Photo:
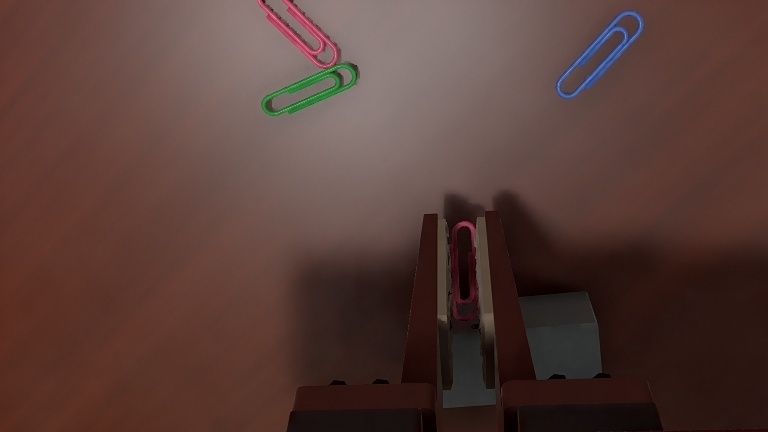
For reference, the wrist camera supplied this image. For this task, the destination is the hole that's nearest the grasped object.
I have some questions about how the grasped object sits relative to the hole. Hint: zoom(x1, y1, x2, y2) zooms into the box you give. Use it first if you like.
zoom(410, 230, 570, 390)
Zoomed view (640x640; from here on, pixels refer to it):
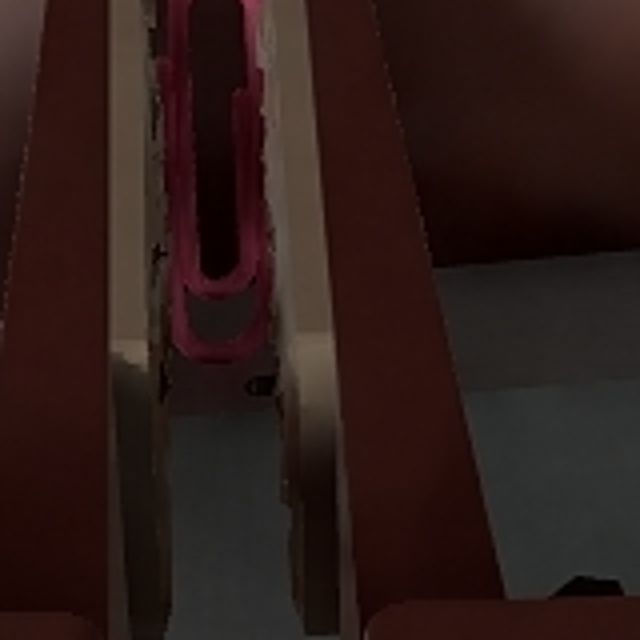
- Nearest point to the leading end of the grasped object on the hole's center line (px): [320, 365]
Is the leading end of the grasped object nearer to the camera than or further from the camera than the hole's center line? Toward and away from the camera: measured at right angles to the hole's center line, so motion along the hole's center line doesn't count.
Further
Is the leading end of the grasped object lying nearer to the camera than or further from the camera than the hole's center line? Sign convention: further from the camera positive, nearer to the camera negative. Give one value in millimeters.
2.0
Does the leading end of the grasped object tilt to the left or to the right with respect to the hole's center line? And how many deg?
Left, 4 deg
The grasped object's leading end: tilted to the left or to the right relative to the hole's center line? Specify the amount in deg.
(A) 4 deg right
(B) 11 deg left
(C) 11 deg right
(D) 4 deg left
D
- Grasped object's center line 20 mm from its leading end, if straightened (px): [188, 83]
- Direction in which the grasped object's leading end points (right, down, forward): [0.07, 0.96, 0.29]
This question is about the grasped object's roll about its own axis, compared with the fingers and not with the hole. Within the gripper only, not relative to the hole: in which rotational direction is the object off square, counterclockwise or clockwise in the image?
Counterclockwise
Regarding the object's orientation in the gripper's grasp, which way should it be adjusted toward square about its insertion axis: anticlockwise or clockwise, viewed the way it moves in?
Clockwise
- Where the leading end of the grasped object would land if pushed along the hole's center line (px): [225, 379]
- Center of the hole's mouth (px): [321, 380]
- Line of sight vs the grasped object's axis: 66 deg
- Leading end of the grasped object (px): [224, 364]
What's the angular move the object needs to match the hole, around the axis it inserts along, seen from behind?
19 degrees clockwise
